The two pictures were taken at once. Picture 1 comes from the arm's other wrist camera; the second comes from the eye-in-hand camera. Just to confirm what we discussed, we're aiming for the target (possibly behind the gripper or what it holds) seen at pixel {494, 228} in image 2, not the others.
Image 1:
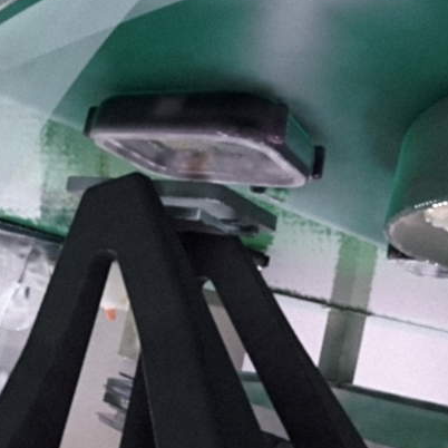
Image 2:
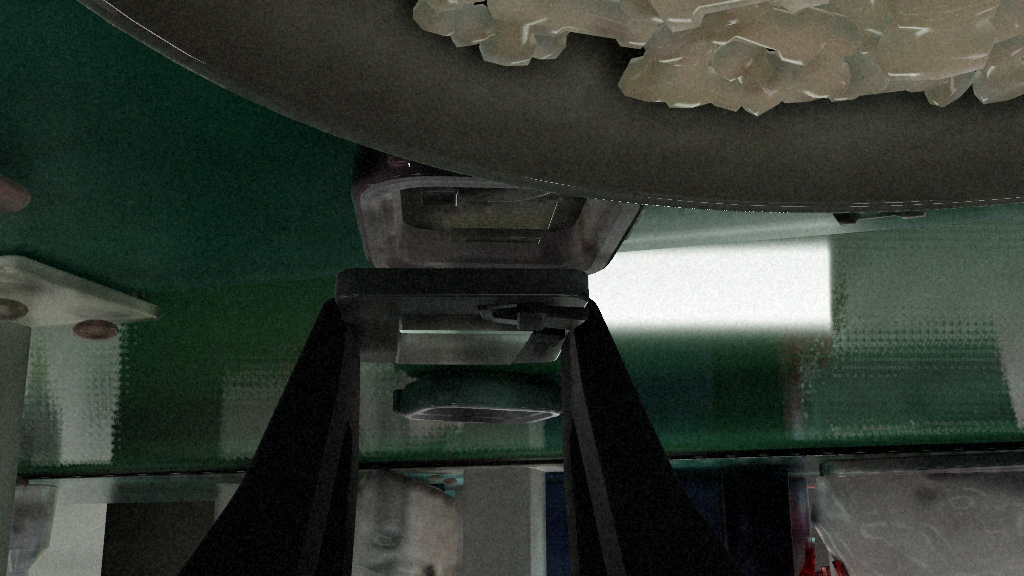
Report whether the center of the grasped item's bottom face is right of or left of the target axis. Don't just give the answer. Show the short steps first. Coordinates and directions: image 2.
Leading end at [460, 309], target at [494, 228]
Gap along the axis ≈ 10.6 mm
Pushed straight on, it lands at [460, 231]
Its miss has a component of 34.1 px left
Scale that way ≈ 7.6 px/mm
Offset = 34.1 / 7.6 = 4.5 mm
So: Left

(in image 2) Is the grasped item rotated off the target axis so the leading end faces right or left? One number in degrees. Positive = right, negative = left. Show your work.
Leading end at [460, 309]
10 mm back along its center line: [460, 385]
If it were straight, that would be at [459, 385]
The difference has a component of 0.8 px right
At about 7.86 px/mm, that's 0.8 / 7.86 = 0.1 mm
Its tail end leans asin(0.1 / 10) = 1° that way, so its leading end points left
So: -1

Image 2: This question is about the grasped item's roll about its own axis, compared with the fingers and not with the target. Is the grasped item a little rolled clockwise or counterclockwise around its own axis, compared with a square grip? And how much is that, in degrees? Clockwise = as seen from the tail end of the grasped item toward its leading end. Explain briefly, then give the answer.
Across its leading end, its midline runs from [347, 309] to [571, 309]
Square in the fingers, that would run from [347, 310] to [571, 309]
So it's rolled about 1° clockwise
So: 1 degree clockwise

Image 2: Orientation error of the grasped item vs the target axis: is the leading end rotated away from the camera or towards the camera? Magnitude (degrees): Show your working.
Leading end at [460, 309]
10 mm back along its center line: [460, 385]
If it were straight, that would be at [459, 385]
The difference has a component of 0.3 px towards the camera
At about 1.23 px/mm, that's 0.3 / 1.23 = 0.2 mm
Its tail end leans asin(0.2 / 10) = 1° that way, so its leading end points away from the camera
So: 1 degree away

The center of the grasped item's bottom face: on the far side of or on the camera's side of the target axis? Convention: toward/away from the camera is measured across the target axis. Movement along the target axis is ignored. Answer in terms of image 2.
Far side

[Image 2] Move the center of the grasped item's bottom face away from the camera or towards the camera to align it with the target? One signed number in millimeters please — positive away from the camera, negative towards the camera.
-1.5

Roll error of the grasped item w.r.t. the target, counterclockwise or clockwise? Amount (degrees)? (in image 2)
1 degree counterclockwise
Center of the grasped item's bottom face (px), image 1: [173, 197]
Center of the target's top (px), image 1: [200, 156]
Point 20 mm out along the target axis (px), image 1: [181, 245]
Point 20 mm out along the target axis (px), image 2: [495, 379]
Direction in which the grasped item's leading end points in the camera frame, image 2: [-0.02, -0.96, 0.27]
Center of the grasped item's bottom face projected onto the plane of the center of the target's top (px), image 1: [183, 149]
